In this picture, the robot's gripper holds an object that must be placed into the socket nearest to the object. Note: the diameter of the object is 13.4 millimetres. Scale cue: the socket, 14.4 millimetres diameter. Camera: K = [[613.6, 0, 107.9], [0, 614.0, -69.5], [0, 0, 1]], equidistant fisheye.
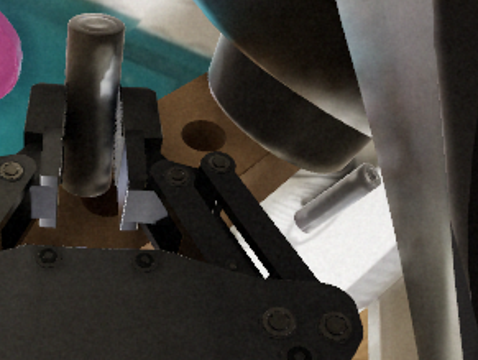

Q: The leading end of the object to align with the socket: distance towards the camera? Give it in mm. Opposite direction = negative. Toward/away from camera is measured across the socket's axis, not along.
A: -2.3

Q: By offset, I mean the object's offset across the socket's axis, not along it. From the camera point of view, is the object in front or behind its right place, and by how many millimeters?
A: In front, 2.3 mm
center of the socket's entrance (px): (106, 196)

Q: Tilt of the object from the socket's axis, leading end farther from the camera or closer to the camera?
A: closer

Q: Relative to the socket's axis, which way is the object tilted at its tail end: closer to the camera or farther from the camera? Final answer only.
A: farther
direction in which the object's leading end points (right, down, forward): [-0.07, 0.97, 0.24]
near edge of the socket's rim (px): (105, 216)
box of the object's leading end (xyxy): [60, 171, 109, 201]
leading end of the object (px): (85, 186)

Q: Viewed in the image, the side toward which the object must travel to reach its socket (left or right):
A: Right

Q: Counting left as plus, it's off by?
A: 6.1 mm
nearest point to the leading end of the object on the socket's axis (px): (108, 181)
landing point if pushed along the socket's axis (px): (84, 201)
